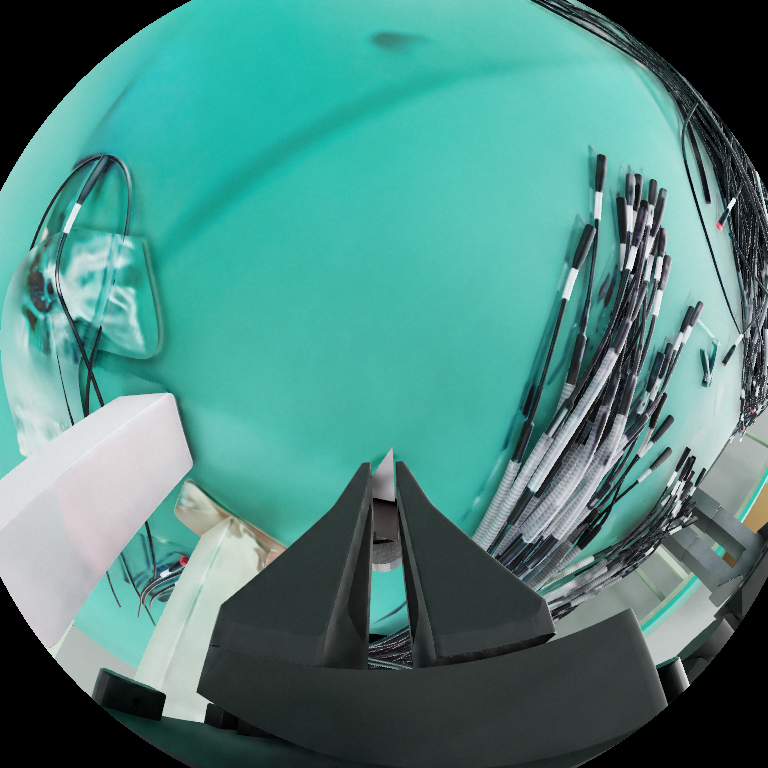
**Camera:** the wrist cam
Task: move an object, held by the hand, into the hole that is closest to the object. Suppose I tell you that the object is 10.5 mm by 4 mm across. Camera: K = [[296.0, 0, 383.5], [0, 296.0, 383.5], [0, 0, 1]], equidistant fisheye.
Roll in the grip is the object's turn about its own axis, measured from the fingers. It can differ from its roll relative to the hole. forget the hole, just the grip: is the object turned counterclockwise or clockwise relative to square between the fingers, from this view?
clockwise

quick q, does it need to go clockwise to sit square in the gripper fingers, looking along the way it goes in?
no

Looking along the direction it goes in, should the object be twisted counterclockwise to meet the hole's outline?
Yes.

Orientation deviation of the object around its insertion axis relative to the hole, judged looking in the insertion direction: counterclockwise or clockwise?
clockwise

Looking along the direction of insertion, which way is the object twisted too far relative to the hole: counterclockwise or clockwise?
clockwise

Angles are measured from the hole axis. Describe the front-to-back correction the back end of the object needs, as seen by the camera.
Leaning toward the camera

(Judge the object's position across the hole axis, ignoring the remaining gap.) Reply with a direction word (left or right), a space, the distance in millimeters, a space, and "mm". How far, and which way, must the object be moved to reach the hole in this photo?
left 3.7 mm
